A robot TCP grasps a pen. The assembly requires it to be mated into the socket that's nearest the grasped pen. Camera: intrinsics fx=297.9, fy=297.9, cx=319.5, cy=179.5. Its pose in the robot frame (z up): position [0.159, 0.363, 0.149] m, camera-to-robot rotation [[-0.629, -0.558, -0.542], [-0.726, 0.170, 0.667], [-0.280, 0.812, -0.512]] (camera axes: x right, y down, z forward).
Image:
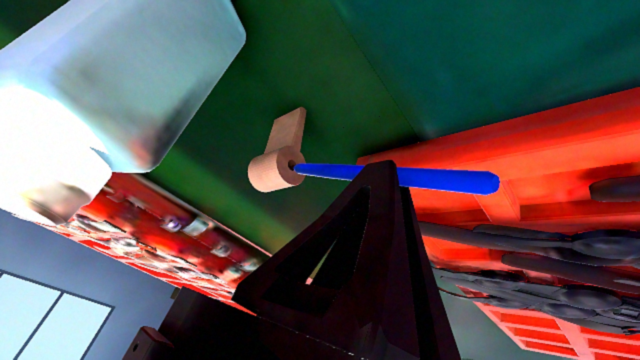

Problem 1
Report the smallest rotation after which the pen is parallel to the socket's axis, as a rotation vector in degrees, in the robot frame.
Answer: [18, 0, -2]
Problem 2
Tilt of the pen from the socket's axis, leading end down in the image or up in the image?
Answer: Up
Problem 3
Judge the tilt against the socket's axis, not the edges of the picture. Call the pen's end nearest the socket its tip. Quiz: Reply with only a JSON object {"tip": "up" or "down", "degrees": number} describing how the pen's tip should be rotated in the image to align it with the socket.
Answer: {"tip": "down", "degrees": 10}
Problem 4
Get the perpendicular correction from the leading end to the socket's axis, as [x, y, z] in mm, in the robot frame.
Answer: [1.5, 0.0, -2.3]
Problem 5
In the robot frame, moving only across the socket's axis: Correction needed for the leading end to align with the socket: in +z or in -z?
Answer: -z
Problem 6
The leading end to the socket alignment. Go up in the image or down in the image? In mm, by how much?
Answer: 2.6 mm up
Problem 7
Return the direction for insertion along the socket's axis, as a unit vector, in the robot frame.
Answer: [0.00, 1.00, 0.00]
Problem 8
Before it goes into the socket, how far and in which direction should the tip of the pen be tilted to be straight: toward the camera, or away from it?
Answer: 15° toward the camera
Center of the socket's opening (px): (292, 165)
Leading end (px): (295, 168)
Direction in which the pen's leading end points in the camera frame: [-0.58, -0.07, 0.81]
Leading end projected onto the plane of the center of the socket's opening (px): (292, 169)
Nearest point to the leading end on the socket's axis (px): (295, 164)
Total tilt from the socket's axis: 18°
